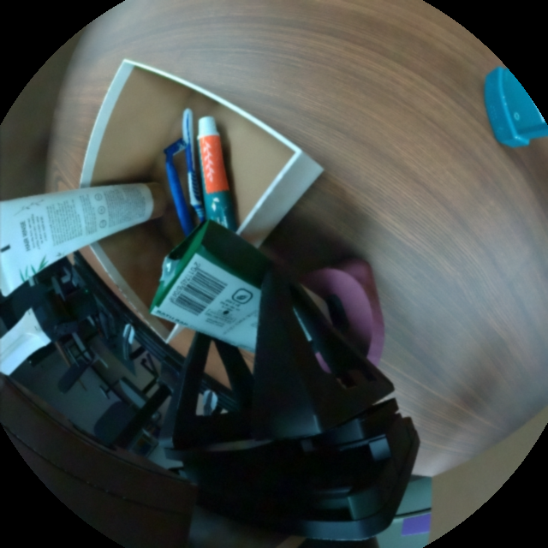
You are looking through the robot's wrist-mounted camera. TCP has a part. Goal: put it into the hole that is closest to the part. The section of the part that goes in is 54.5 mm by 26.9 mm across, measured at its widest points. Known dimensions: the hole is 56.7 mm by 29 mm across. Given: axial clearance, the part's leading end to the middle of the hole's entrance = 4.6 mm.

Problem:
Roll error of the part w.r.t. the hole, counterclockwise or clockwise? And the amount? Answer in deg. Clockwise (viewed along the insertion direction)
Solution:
0 deg
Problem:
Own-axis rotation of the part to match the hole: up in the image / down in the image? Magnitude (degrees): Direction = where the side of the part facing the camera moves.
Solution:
0 deg
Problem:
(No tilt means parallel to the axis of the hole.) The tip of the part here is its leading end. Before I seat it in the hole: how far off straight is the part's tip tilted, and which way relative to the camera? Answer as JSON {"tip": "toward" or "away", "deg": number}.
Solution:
{"tip": "away", "deg": 2}
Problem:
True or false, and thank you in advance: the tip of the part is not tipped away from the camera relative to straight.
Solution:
False
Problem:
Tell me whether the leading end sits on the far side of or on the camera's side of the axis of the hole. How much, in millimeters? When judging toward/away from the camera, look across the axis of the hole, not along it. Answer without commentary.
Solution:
4 mm to the far side
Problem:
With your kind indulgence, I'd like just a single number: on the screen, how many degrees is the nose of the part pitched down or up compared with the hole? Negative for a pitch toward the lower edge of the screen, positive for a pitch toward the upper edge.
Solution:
-4°
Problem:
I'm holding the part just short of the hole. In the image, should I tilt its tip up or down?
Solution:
Up
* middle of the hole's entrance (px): [304, 334]
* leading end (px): [296, 331]
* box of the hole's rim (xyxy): [275, 300, 343, 363]
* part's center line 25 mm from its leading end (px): [268, 318]
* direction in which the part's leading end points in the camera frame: [0.71, 0.48, 0.51]
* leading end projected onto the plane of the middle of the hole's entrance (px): [301, 333]
